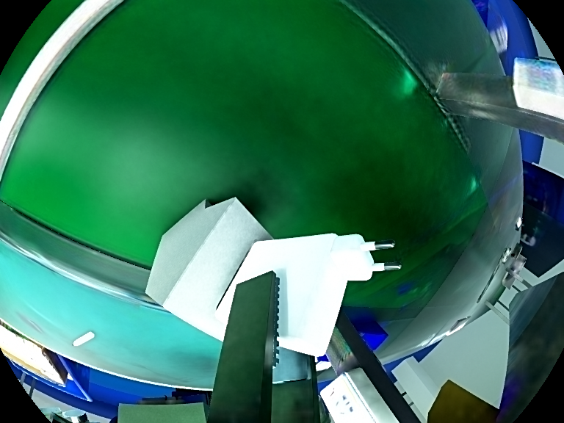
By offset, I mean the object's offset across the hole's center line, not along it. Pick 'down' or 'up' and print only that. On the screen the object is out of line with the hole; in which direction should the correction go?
up

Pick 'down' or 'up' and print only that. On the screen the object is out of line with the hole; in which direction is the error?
down

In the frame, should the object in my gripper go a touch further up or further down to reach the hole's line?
up

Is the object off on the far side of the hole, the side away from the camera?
No

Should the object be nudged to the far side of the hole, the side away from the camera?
Yes

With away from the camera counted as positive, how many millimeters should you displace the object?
5.6 mm
